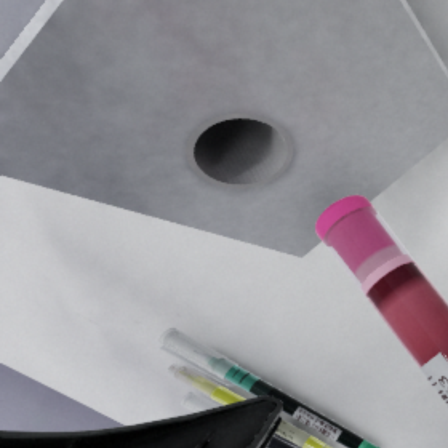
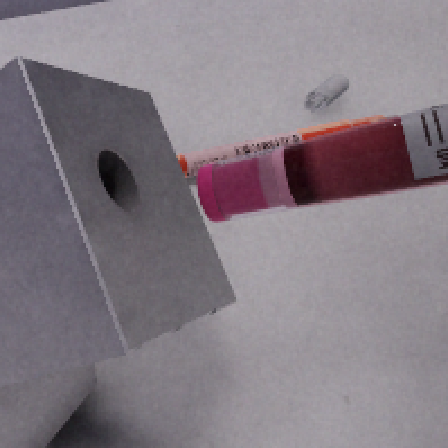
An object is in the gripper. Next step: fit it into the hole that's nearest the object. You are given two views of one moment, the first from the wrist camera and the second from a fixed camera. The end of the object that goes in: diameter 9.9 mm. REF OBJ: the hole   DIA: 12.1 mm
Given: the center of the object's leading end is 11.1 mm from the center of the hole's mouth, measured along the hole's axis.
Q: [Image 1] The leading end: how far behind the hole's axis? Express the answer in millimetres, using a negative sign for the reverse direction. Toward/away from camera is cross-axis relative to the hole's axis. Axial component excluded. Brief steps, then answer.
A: Image 1: leading end at (340,213), hole at (243,154)
Image 2: leading end at (206,194), hole at (119,180)
Let g be the gap along the axis, d the offset away from image 1's camera, and s the offset to the right in image 1
s ≈ 8.0 mm
In image 1 it looks 10.9 mm out along the axis: 0.75 g + 0.66 d - 0.05 s = 10.9
In image 2 it looks 11.4 mm out along the axis: 0.9 g - 0.28 d + 0.33 s = 11.4
Solving: g = 11.1 mm, d = 4.5 mm
Answer: 4.5

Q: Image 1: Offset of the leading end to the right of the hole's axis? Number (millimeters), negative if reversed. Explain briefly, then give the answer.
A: Leading end at (340,213), hole at (243,154)
Gap along the axis ≈ 11.1 mm
Pushed straight in, it lands at (307,156)
Its miss has a component of 55.0 px to the right
Scale that way ≈ 6.85 px/mm
Offset = 55.0 / 6.85 = 8.0 mm
Answer: 8.0

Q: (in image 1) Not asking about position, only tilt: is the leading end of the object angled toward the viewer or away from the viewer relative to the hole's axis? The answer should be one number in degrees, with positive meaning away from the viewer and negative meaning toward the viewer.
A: -8

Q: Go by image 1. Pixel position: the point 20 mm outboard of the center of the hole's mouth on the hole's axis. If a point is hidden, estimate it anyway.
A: (309,270)

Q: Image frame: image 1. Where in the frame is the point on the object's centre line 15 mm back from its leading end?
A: (399,290)

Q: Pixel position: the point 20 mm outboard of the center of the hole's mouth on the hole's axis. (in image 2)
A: (228,125)

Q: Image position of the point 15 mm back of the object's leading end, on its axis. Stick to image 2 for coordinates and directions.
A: (308,173)

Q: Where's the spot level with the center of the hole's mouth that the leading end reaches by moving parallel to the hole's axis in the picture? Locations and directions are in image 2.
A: (148,219)

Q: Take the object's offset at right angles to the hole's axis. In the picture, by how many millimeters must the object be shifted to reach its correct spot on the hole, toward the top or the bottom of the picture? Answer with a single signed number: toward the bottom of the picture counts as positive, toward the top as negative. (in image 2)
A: -8.5 mm

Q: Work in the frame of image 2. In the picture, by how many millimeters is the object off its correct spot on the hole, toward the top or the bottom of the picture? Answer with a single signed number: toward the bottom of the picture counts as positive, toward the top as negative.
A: +8.5 mm
